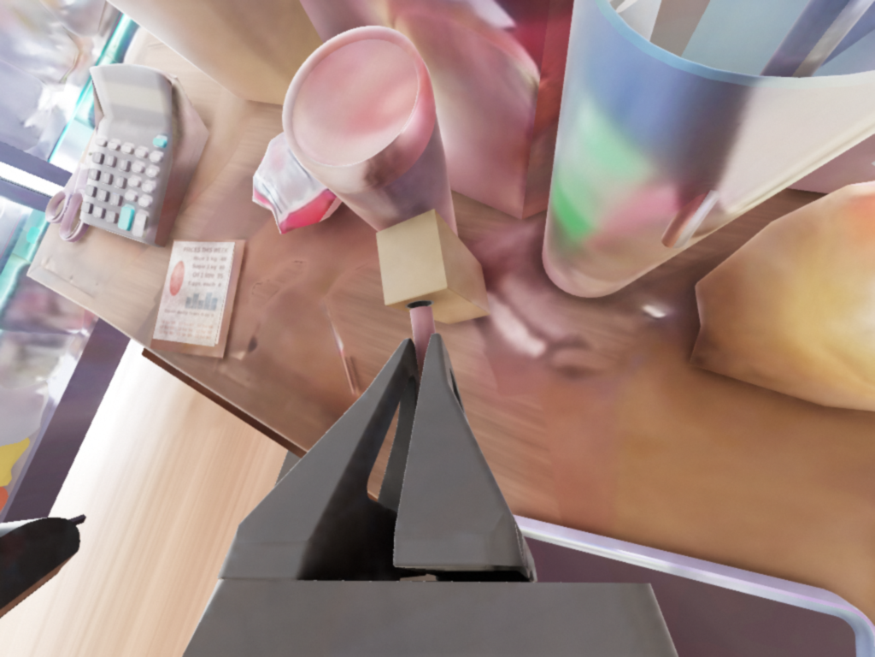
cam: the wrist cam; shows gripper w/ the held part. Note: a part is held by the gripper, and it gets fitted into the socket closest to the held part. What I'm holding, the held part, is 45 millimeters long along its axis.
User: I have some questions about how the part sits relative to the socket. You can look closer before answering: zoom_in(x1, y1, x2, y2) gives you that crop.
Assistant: zoom_in(370, 260, 470, 360)
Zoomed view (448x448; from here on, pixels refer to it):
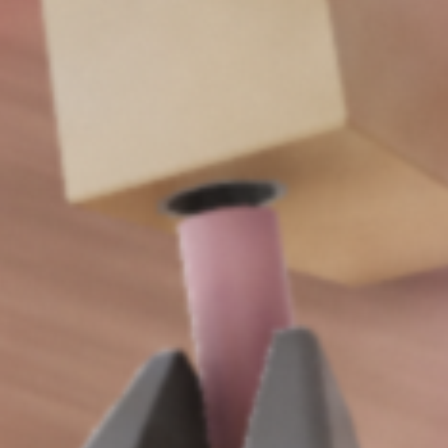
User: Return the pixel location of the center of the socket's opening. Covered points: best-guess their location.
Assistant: (222, 199)
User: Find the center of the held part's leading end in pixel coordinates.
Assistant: (228, 220)
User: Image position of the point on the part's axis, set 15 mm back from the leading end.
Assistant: (250, 370)
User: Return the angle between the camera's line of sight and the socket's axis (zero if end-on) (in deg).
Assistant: 75 degrees
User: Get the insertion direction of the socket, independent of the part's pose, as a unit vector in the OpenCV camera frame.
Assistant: [-0.15, -0.97, 0.16]
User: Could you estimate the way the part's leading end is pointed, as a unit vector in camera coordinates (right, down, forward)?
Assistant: [-0.15, -0.97, 0.16]
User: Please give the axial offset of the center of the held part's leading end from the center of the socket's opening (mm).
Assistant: 4 mm
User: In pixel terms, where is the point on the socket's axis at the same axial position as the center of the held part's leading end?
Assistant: (227, 232)
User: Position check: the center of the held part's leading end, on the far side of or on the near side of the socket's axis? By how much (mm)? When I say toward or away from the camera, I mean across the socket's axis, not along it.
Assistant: near side, 5 mm
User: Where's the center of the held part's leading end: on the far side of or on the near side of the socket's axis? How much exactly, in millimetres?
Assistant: near side, 5 mm
